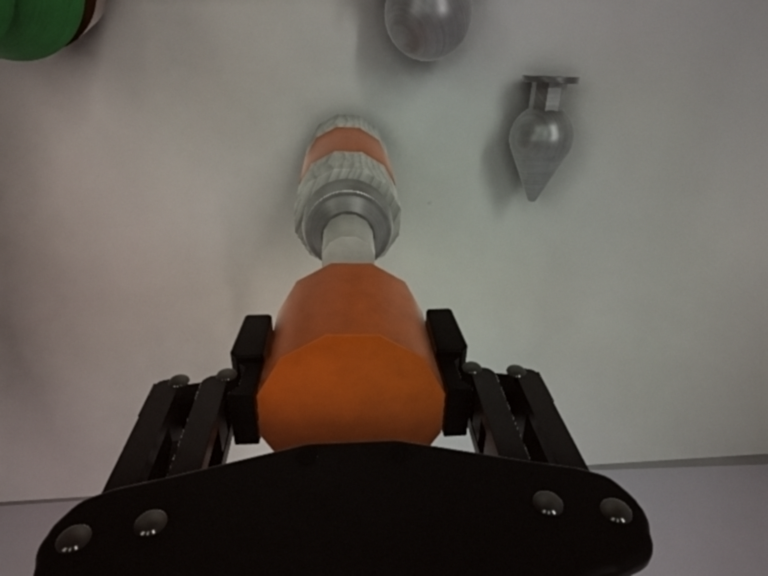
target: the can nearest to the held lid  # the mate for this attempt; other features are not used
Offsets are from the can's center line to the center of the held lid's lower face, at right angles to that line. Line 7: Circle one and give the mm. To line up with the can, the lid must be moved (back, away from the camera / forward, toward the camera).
Forward, toward the camera, 6.7 mm
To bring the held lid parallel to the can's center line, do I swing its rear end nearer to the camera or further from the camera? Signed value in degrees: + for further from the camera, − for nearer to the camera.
6
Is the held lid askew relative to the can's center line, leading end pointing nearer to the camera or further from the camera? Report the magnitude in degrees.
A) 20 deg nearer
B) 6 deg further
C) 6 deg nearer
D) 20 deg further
B
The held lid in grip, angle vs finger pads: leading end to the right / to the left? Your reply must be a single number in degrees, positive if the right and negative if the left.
0
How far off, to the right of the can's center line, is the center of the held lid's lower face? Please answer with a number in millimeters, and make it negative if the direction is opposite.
0.4
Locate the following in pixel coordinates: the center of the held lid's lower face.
(350, 328)
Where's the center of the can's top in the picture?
(348, 261)
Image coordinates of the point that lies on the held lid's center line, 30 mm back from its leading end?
(351, 388)
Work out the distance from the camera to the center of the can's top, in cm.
17.5 cm
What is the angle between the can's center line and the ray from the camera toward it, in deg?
28 deg
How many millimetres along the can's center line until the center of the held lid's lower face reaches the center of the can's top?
30.2 mm
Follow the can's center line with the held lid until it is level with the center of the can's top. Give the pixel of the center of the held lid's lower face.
(349, 278)
